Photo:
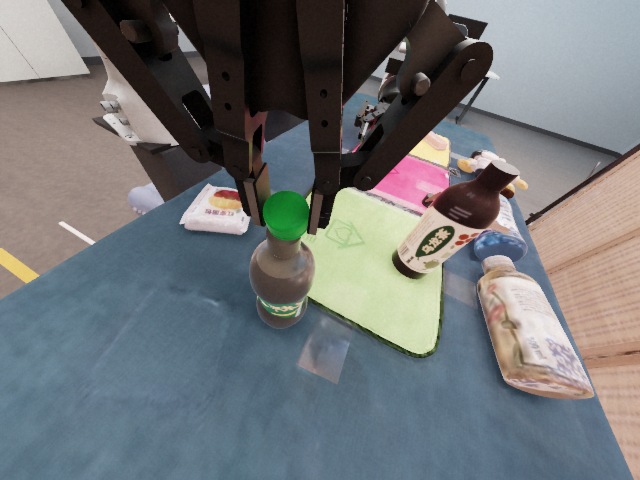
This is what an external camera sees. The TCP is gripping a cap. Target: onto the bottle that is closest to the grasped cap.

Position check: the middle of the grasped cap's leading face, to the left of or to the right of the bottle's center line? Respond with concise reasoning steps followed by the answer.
Leading end at (288, 220), bottle at (284, 231)
Gap along the axis ≈ 6.9 mm
Pushed straight on, it lands at (288, 227)
Its miss has a component of 3.6 px right
Scale that way ≈ 1.37 px/mm
Offset = 3.6 / 1.37 = 2.6 mm
=> right
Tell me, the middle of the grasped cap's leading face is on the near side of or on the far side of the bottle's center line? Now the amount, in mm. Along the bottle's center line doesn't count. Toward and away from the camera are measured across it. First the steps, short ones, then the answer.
Leading end at (288, 220), bottle at (284, 231)
Gap along the axis ≈ 6.9 mm
Pushed straight on, it lands at (288, 227)
Its miss has a component of 4.9 px to the far side
Scale that way ≈ 1.02 px/mm
Offset = 4.9 / 1.02 = 4.8 mm
=> 4.8 mm to the far side
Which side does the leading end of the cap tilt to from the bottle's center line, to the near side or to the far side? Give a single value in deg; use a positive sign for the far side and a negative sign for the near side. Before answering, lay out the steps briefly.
If it were straight, the cap would be seen about 44° from end-on
It's seen about 25° from end-on
Its back end leans 44 - 25 = 19° to the near side, so its leading end points to the far side
=> 19
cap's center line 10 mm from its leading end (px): (287, 214)
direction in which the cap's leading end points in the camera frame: [-0.08, 0.32, 0.95]
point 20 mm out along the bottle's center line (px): (284, 212)
